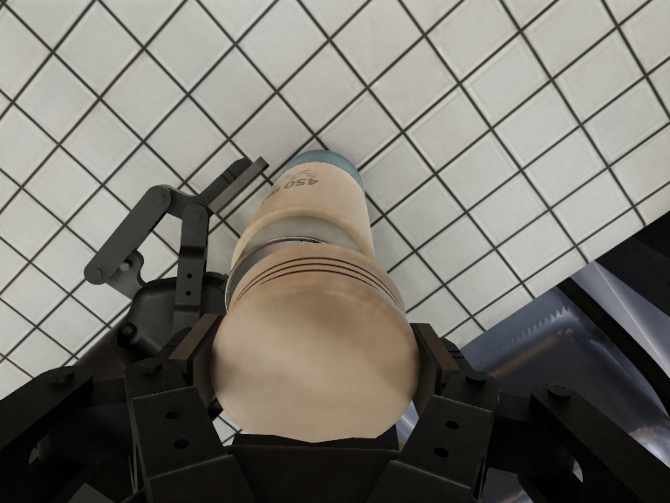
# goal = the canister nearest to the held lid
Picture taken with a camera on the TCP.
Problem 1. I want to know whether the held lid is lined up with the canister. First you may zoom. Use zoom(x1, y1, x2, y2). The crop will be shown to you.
zoom(110, 90, 490, 470)
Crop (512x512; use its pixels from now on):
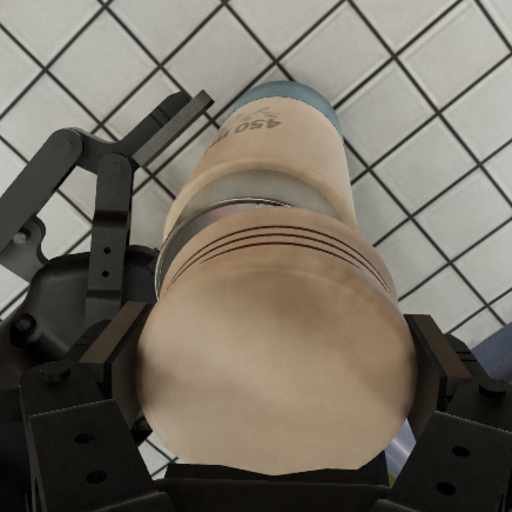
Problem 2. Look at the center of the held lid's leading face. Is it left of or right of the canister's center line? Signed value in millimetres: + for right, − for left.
8.2
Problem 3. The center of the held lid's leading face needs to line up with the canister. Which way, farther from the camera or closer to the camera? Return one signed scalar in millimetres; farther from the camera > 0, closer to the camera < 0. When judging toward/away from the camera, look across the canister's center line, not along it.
-1.8
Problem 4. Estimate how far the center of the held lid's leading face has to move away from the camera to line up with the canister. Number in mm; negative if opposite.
-1.8
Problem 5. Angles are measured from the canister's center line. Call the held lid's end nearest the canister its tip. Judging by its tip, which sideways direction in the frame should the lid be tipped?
Right
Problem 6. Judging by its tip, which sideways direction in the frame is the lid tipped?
Left
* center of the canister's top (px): [253, 290]
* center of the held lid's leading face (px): [279, 316]
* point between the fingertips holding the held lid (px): [278, 344]
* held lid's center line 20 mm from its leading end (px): [277, 360]
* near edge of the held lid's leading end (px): [297, 206]
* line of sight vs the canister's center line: 30°
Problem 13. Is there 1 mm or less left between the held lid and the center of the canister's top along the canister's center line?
no
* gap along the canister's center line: 8.3 mm
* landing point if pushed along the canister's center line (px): [281, 300]
